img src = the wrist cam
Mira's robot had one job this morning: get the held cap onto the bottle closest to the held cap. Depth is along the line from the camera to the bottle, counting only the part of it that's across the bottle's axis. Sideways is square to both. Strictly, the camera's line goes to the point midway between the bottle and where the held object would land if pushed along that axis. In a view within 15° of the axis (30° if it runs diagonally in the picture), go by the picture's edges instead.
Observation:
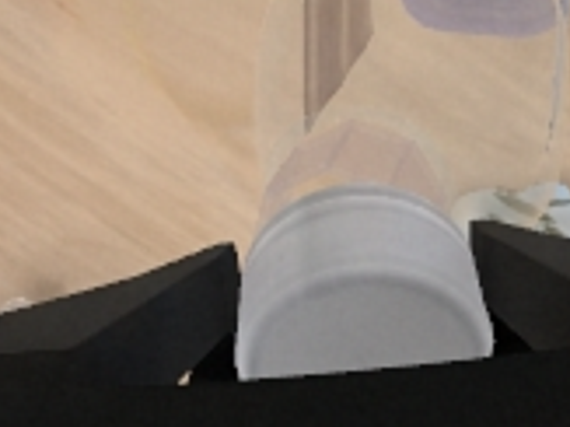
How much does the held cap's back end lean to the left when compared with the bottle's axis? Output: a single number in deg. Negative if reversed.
-16
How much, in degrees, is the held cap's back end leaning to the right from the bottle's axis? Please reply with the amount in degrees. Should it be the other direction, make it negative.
+16
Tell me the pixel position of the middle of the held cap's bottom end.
(358, 272)
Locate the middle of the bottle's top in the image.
(338, 248)
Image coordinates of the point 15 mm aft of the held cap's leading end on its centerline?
(363, 339)
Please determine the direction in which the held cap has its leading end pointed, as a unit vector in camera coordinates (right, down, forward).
[-0.07, -0.39, 0.92]
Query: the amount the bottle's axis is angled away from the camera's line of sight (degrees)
32
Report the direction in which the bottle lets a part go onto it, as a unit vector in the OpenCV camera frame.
[0.20, -0.29, 0.94]
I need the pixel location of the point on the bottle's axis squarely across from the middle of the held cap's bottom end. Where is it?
(328, 268)
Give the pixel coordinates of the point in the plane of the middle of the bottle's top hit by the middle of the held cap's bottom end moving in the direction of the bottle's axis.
(367, 252)
